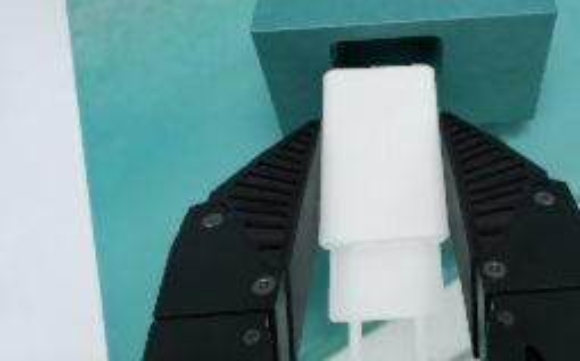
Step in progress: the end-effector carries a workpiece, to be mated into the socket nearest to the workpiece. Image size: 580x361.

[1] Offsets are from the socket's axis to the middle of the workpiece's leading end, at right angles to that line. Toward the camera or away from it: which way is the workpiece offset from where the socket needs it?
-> Away
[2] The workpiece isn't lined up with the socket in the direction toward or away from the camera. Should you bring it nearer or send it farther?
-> Nearer
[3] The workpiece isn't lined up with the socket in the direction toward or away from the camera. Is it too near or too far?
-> Too far
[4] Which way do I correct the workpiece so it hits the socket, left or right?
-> right
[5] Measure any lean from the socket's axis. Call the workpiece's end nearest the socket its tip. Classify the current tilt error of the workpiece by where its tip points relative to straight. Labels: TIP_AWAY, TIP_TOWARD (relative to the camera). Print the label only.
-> TIP_TOWARD
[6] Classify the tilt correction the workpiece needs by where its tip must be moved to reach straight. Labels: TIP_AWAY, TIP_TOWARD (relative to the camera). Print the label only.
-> TIP_AWAY
